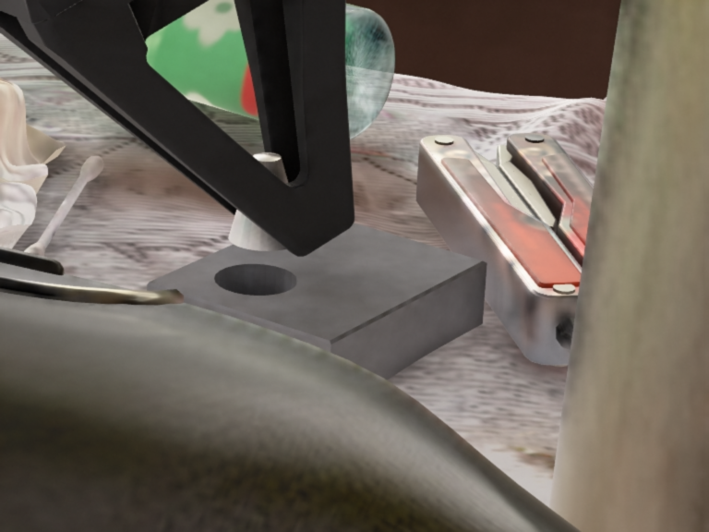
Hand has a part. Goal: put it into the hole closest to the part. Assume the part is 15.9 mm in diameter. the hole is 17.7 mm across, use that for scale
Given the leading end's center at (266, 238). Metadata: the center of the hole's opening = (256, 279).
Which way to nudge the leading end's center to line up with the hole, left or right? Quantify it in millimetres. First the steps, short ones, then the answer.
Leading end at (266, 238), hole at (256, 279)
Gap along the axis ≈ 8.4 mm
Pushed straight in, it lands at (264, 275)
Its miss has a component of 8.5 px right
Scale that way ≈ 4.71 px/mm
Offset = 8.5 / 4.71 = 1.8 mm
Final answer: left, 1.8 mm
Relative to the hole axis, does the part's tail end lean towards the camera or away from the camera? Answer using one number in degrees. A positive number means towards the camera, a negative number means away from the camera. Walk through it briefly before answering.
If it were straight, the part would be seen about 69° from end-on
It's seen about 68° from end-on
Its tail end leans 69 - 68 = 1° towards the camera, so its leading end points away from the camera
Final answer: 1
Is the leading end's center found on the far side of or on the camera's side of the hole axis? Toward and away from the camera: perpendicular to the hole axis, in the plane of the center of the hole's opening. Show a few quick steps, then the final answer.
Leading end at (266, 238), hole at (256, 279)
Gap along the axis ≈ 8.4 mm
Pushed straight in, it lands at (264, 275)
Its miss has a component of 4.5 px away from the camera
Scale that way ≈ 1.77 px/mm
Offset = 4.5 / 1.77 = 2.5 mm
Final answer: far side
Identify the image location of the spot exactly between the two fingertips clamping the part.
(311, 234)
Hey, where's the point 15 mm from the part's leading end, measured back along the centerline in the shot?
(266, 172)
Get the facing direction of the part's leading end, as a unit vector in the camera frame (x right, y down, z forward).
[-0.02, 0.93, 0.38]
